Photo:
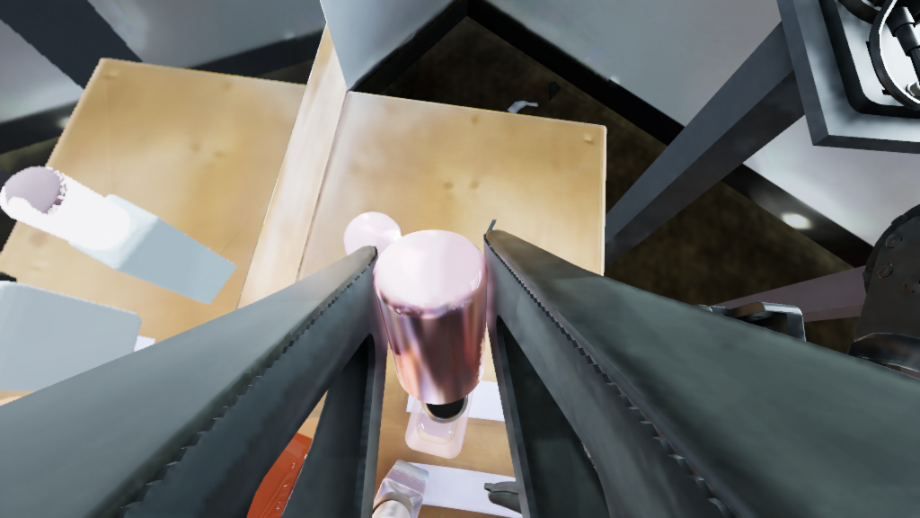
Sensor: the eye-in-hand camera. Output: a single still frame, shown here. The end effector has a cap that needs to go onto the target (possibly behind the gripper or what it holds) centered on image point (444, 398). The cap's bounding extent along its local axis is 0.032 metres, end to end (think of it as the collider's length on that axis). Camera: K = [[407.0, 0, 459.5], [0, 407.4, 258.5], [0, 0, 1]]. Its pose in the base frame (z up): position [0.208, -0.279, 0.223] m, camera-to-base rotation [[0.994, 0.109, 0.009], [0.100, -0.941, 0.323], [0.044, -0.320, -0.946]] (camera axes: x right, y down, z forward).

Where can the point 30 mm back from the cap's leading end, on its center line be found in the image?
[429, 265]
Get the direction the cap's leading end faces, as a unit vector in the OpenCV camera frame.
[0.03, 0.71, 0.70]
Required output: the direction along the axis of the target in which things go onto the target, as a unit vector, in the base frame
[0.00, 0.00, -1.00]
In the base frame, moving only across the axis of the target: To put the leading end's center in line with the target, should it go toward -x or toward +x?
+x
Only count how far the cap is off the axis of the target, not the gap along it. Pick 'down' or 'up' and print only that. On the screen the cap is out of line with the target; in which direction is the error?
up
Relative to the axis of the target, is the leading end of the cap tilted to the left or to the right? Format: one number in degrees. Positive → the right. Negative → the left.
4
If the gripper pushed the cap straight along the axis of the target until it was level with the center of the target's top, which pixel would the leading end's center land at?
[440, 371]
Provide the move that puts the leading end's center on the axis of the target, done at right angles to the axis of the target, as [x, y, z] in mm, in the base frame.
[1.9, -7.1, 0.0]
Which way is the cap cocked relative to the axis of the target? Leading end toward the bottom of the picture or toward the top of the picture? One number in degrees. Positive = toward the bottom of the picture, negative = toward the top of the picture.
27
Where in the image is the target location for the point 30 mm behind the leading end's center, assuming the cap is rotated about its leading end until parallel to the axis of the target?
[440, 346]
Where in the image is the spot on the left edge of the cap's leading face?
[396, 364]
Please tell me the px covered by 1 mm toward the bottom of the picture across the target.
3.7
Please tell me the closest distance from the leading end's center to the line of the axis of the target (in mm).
7.3 mm
